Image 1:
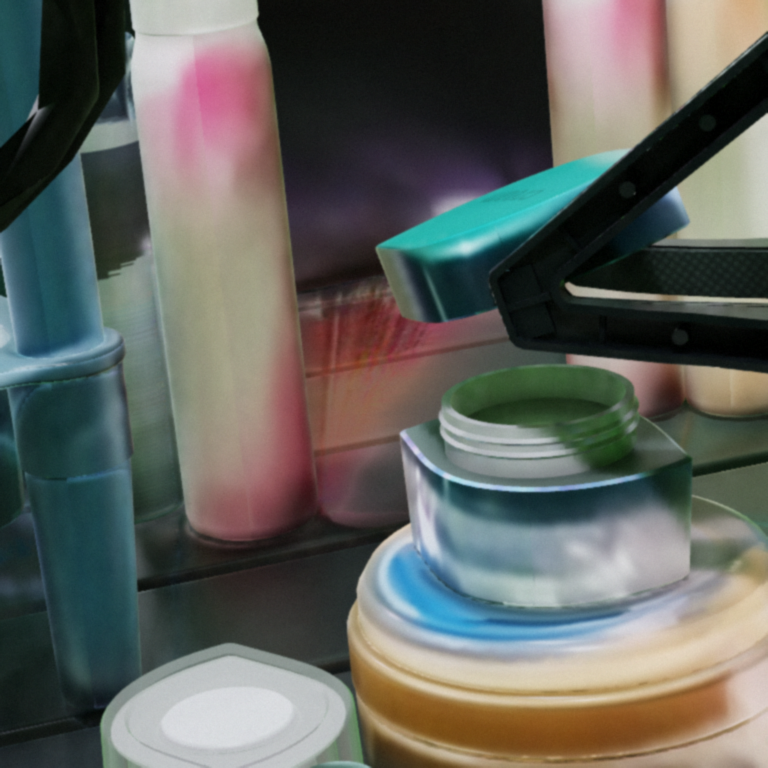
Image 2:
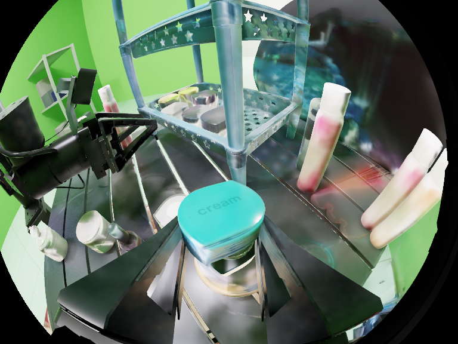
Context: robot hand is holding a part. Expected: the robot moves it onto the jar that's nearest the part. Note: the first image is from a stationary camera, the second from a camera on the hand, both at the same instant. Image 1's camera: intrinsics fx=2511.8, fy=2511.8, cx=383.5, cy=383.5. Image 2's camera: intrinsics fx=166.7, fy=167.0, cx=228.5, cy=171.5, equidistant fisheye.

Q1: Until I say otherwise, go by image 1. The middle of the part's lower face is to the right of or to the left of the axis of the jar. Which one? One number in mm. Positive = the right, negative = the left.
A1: 2.3
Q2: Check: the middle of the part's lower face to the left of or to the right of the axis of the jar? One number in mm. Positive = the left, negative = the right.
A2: -2.3
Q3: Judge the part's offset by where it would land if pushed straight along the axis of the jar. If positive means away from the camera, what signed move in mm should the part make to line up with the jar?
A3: +4.3 mm
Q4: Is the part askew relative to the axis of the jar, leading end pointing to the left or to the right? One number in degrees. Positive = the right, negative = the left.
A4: 17.9
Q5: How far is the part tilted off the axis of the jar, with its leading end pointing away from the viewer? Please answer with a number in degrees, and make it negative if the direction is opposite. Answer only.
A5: -8.6
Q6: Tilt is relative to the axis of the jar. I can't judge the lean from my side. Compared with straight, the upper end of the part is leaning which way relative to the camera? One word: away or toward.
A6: away
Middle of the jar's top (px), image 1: (537, 395)
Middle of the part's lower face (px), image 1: (542, 273)
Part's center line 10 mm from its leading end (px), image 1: (521, 221)
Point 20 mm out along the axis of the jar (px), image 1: (530, 291)
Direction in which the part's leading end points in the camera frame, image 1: [0.38, 0.91, 0.15]
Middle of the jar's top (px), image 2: (230, 234)
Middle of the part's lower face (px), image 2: (221, 223)
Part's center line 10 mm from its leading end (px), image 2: (221, 211)
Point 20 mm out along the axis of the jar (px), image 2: (228, 222)
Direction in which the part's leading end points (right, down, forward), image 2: [-0.01, 0.89, 0.45]
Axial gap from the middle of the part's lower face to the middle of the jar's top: 24.6 mm
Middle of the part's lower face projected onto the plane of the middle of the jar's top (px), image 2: (225, 238)
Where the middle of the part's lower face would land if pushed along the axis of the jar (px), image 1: (550, 402)
